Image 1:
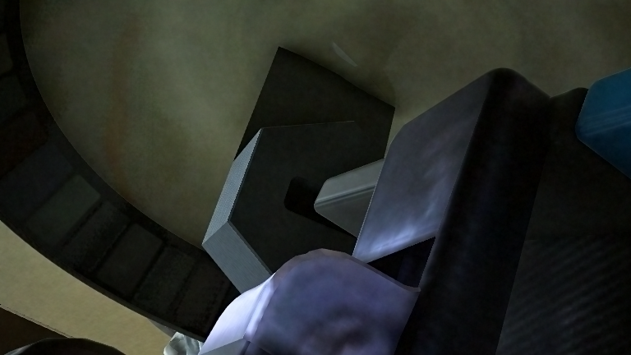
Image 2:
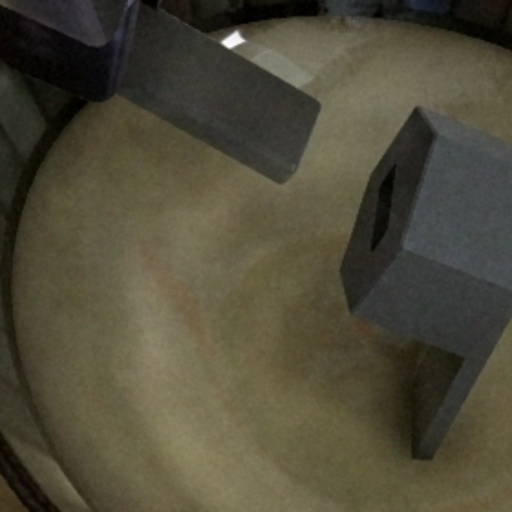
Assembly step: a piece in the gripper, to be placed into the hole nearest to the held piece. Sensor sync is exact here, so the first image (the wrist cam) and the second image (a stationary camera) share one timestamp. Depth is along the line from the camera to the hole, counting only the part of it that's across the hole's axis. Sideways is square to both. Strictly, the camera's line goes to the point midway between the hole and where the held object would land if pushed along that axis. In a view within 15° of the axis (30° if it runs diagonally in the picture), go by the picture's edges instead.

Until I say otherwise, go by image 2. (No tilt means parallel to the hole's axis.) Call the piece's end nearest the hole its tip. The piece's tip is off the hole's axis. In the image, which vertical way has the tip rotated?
Down

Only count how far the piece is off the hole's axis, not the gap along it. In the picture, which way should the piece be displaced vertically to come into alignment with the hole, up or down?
Down

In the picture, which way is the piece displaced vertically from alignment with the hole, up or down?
Up

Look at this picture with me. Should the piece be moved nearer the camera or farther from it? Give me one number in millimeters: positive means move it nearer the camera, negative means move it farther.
-5.2 mm

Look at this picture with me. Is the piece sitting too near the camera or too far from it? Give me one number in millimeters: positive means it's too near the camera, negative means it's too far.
+5.2 mm

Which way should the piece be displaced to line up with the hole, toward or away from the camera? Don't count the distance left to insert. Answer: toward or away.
away
